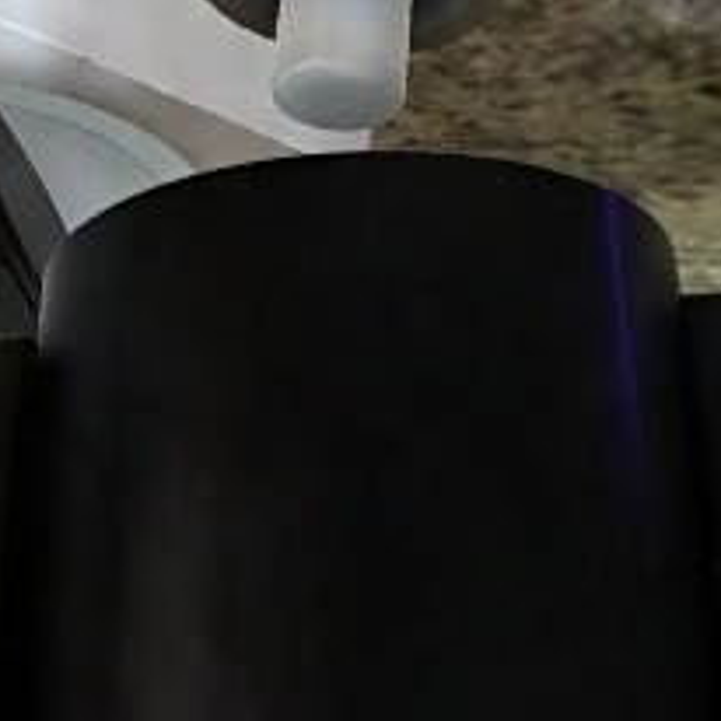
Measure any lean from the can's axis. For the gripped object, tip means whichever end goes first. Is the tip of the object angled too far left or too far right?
Too far left

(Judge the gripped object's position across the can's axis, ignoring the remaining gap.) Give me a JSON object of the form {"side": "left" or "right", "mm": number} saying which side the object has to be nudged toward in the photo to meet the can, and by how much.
{"side": "left", "mm": 4}

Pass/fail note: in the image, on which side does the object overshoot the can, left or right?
Right

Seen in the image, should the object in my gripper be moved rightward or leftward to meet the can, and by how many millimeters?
Leftward, 4 mm
